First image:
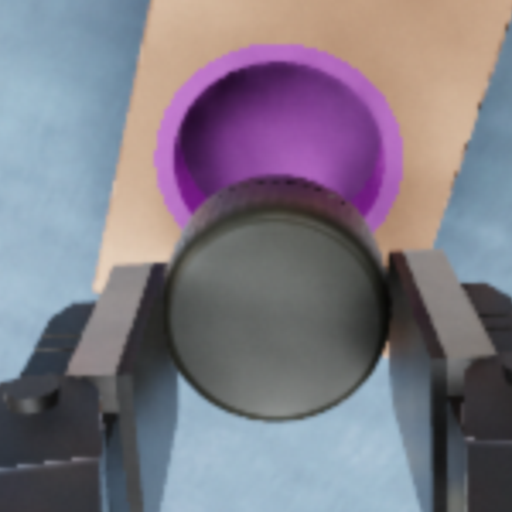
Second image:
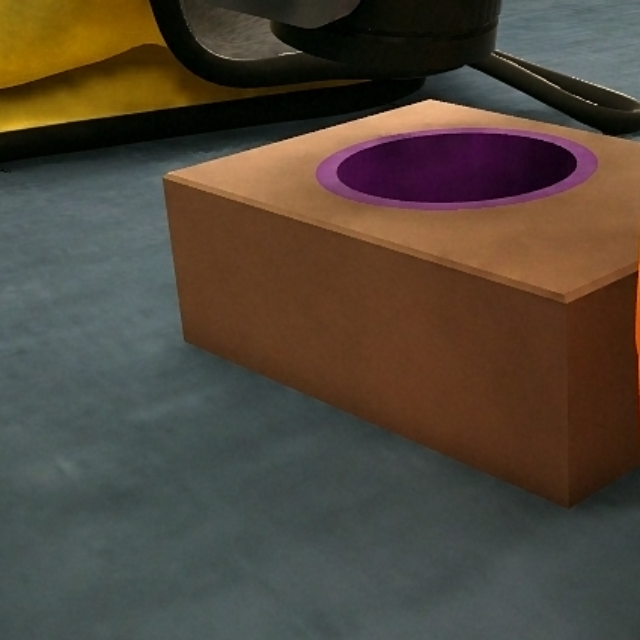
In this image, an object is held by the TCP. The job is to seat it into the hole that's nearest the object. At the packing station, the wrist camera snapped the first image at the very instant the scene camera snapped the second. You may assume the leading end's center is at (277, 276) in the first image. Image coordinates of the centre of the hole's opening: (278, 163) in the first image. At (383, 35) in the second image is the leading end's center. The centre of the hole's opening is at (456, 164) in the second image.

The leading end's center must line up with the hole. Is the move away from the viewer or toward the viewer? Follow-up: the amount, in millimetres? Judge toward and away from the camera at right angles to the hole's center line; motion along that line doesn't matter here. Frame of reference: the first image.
Toward, 10.1 mm
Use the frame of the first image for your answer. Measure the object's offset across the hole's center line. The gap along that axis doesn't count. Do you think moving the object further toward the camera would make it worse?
No
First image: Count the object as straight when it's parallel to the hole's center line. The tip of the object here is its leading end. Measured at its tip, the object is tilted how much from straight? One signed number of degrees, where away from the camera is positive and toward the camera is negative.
+10°
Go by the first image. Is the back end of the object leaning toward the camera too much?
Yes
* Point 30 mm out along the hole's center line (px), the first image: (273, 257)
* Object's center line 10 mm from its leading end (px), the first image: (275, 300)
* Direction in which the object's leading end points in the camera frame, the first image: [0.02, -0.25, 0.97]
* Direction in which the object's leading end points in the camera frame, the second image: [-0.11, 0.87, 0.47]
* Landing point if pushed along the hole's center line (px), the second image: (391, 156)
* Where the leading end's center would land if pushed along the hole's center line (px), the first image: (279, 225)
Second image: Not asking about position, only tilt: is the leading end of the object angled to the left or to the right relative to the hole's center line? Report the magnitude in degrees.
Left, 8 deg
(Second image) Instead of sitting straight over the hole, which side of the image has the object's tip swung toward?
Left
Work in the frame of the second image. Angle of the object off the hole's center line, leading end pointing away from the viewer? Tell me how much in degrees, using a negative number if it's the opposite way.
6
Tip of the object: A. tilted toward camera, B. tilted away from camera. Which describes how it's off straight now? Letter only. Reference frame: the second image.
B
